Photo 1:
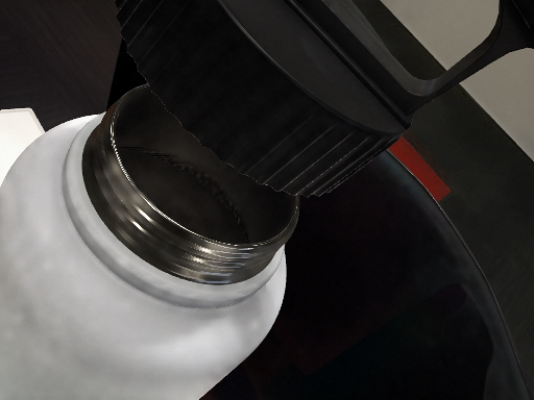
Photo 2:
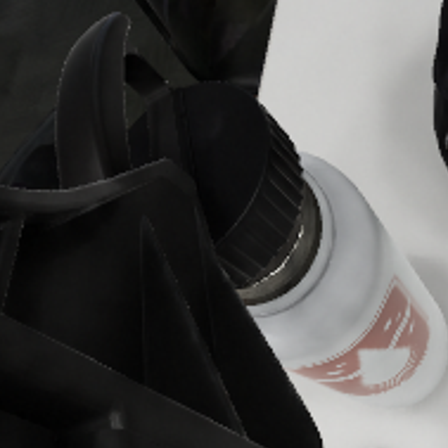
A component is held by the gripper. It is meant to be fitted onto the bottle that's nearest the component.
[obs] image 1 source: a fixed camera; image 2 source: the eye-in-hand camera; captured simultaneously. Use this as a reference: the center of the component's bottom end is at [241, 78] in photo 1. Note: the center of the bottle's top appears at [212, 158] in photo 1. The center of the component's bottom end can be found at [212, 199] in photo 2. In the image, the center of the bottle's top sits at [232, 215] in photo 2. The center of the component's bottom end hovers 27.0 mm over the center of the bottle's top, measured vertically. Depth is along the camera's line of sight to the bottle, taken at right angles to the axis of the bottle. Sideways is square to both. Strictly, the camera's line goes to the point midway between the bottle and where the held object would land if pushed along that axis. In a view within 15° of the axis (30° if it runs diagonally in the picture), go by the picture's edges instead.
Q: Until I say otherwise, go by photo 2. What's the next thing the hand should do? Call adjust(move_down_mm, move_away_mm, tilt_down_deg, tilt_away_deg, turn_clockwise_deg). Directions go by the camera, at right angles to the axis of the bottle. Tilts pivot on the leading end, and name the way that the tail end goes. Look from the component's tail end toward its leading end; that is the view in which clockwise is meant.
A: adjust(-0.1, 6.7, -1, -9, 0)
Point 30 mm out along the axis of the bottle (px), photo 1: [271, 79]
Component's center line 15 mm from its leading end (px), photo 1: [283, 35]
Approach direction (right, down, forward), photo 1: [-0.53, 0.59, 0.61]
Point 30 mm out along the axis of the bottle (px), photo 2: [196, 185]
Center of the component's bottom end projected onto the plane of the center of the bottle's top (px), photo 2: [244, 225]
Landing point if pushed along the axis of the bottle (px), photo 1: [189, 151]
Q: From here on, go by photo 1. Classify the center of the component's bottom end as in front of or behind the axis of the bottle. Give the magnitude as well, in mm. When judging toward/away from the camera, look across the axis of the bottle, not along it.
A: In front, 3 mm
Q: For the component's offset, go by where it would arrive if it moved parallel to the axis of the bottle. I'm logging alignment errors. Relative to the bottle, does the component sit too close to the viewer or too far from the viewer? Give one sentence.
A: It sits too close to the viewer.
